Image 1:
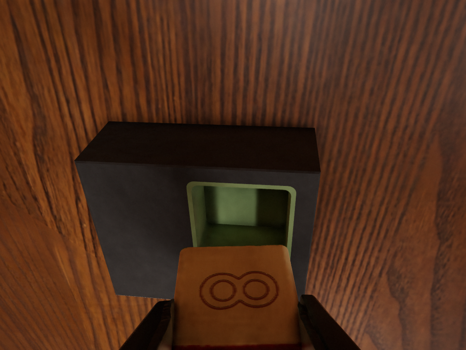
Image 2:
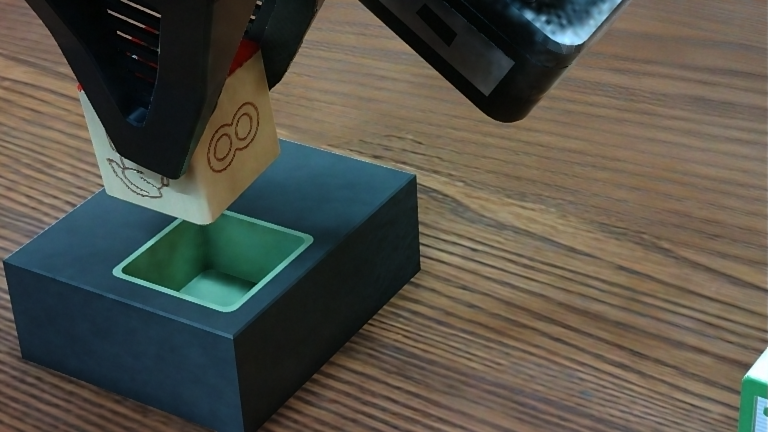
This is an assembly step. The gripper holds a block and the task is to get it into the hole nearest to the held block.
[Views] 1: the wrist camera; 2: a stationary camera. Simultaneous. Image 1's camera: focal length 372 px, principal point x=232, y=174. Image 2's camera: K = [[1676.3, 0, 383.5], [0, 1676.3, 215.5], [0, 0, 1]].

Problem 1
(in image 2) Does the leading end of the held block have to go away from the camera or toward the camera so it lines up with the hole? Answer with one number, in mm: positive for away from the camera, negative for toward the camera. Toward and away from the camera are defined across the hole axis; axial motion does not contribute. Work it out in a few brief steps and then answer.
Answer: Image 2: leading end at x=194, y=173, hole at x=213, y=255
Image 1: leading end at x=234, y=281, hole at x=240, y=225
Let g be the gap along the axis, d the offset away from image 2's camera, and s the offset to the right in image 2
s ≈ -2.1 mm
In image 2 it looks 19.1 mm out along the axis: 0.84 g + 0.54 d = 19.1
In image 1 it looks 0.5 mm across the axis (right is positive): -0.68 d - 0.74 s = 0.5
Solving: g = 21.7 mm, d = 1.6 mm
So: -1.6

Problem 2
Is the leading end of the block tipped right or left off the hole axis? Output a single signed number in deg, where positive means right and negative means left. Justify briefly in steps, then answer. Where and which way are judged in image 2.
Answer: Leading end at x=194, y=173
10 mm back along its center line: x=186, y=138
If it were straight, that would be at x=189, y=135
The difference has a component of 3.8 px left
At about 4.47 px/mm, that's 3.8 / 4.47 = 0.9 mm
Its tail end leans asin(0.9 / 10) = 5° that way, so its leading end points right
So: 5

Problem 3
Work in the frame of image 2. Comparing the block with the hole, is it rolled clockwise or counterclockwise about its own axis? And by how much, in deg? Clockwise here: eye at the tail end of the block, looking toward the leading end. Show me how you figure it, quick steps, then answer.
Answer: Across its leading end, its midline runs from x=142, y=157 to x=247, y=189
Matched to the hole, that would run from x=142, y=158 to x=247, y=189
So it's rolled about 1° clockwise
So: Clockwise, 1°

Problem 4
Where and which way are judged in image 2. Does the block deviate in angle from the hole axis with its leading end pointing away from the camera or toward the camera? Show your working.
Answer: If it were straight, the block would be seen about 60° from end-on
It's seen about 54° from end-on
Its tail end leans 60 - 54 = 6° toward the camera, so its leading end points away from the camera
So: Away

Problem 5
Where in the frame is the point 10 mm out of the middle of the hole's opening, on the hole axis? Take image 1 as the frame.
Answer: x=237, y=246

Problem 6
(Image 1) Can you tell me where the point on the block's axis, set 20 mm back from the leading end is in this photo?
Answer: x=236, y=343

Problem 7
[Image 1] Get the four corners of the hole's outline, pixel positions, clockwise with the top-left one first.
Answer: x=190, y=185, x=291, y=190, x=285, y=261, x=198, y=255

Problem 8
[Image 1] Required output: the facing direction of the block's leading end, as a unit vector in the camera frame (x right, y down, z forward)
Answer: [-0.02, -0.55, 0.83]

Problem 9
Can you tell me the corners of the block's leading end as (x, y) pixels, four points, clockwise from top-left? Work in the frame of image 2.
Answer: x=102, y=195, x=181, y=121, x=284, y=151, x=208, y=229

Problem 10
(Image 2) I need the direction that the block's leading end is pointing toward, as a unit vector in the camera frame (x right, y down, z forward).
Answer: [0.11, 0.77, 0.63]

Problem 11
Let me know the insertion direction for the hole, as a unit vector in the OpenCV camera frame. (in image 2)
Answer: [0.05, 0.85, 0.53]

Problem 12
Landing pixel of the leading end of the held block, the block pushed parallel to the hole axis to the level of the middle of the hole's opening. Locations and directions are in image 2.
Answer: x=204, y=252

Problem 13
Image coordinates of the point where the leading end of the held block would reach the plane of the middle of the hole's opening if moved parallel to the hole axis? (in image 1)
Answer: x=241, y=231
